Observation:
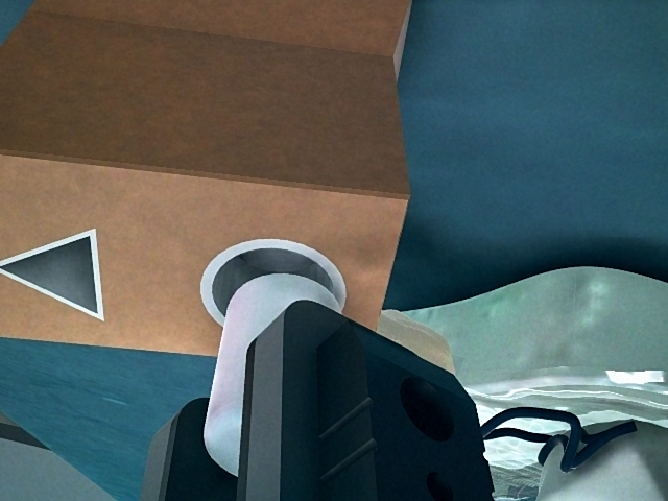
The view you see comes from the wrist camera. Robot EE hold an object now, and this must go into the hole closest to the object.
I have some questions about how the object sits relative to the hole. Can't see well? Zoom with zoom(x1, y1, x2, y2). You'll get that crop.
zoom(180, 170, 420, 410)
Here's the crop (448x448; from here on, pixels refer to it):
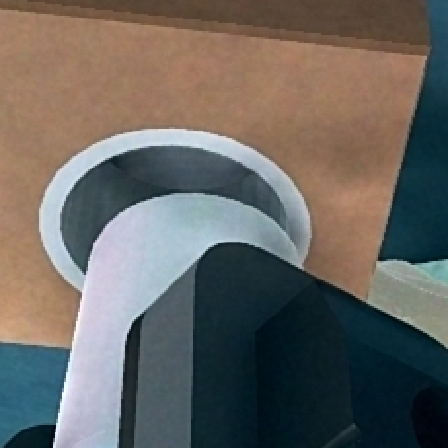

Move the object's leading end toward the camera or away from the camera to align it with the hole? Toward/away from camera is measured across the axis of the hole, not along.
toward

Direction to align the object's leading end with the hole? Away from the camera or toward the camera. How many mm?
2.2 mm toward

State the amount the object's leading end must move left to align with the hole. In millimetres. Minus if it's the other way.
1.7

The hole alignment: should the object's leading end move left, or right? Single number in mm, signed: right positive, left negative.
-1.7

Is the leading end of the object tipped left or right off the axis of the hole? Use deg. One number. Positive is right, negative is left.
1
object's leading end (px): (197, 263)
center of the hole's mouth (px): (175, 232)
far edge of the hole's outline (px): (169, 309)
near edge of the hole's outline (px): (181, 145)
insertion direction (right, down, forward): [0.00, -0.65, 0.76]
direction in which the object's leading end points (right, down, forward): [0.03, -0.65, 0.76]

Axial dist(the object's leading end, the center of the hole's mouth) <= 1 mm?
yes
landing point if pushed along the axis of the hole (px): (198, 256)
